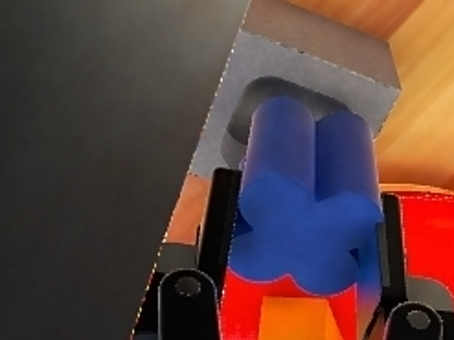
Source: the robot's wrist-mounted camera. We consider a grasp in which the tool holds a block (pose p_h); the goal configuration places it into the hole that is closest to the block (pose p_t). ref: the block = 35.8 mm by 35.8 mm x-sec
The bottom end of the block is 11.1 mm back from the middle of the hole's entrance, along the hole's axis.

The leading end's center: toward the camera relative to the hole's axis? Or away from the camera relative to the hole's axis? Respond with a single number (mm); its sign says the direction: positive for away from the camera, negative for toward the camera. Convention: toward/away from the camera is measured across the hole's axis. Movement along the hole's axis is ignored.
-0.7
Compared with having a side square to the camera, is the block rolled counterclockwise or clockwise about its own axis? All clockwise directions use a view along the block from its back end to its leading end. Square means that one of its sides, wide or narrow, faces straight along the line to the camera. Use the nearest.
clockwise
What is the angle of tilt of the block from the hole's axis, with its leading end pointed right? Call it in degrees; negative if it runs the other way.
+1
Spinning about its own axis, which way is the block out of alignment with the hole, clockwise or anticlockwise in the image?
It's out anticlockwise.
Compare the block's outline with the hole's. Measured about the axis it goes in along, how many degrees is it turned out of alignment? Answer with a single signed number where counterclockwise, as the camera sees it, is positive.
+7 degrees
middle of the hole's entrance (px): [286, 136]
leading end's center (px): [304, 154]
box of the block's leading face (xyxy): [233, 89, 380, 212]
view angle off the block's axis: 34°
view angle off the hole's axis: 31°
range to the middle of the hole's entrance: 20.8 cm
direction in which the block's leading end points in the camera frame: [0.03, -0.48, 0.87]
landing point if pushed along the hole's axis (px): [304, 135]
